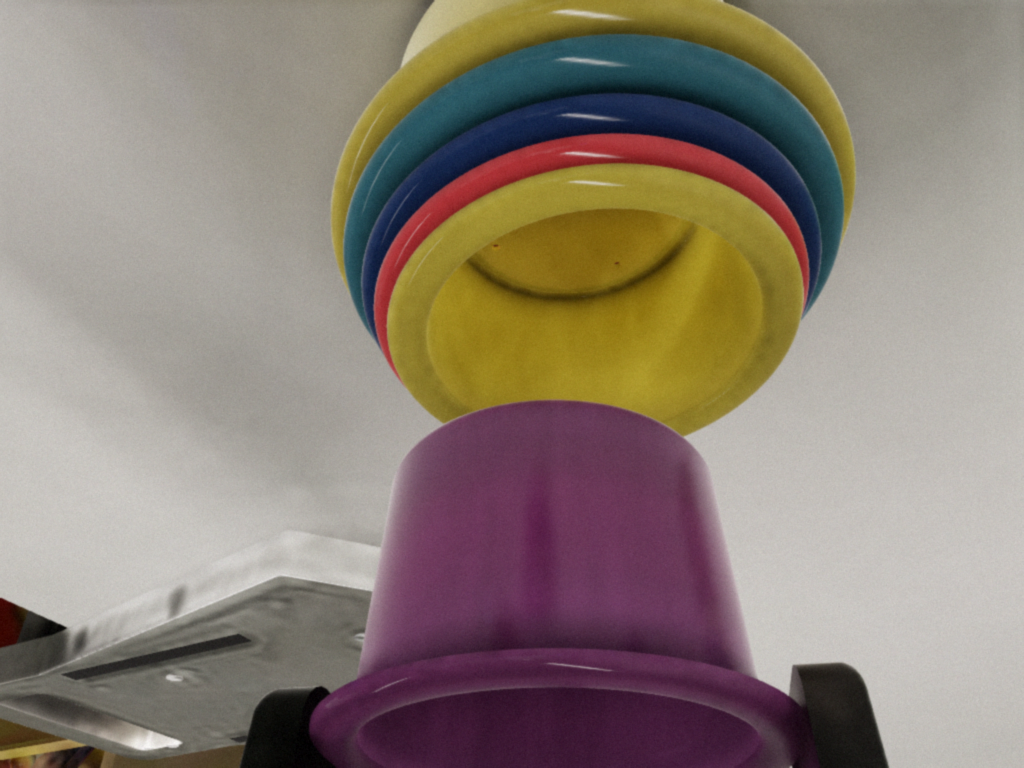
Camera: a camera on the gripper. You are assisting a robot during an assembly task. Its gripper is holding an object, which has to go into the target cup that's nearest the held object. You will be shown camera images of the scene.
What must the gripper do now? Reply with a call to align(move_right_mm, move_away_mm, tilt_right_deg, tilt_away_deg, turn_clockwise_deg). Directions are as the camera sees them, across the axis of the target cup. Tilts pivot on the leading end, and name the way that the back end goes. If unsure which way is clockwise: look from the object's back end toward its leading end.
align(9.0, -9.6, 3, 1, 0)
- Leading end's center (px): (551, 487)
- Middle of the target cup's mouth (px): (594, 348)
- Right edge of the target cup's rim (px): (769, 329)
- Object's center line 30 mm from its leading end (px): (554, 684)
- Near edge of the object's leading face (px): (536, 391)
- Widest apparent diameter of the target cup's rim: 348 px
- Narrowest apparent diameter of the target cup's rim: 232 px
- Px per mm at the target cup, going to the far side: 4.2
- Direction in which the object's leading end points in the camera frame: [0.02, -0.76, 0.65]
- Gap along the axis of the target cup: 18.8 mm
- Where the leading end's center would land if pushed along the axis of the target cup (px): (543, 392)
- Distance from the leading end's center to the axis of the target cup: 13.1 mm
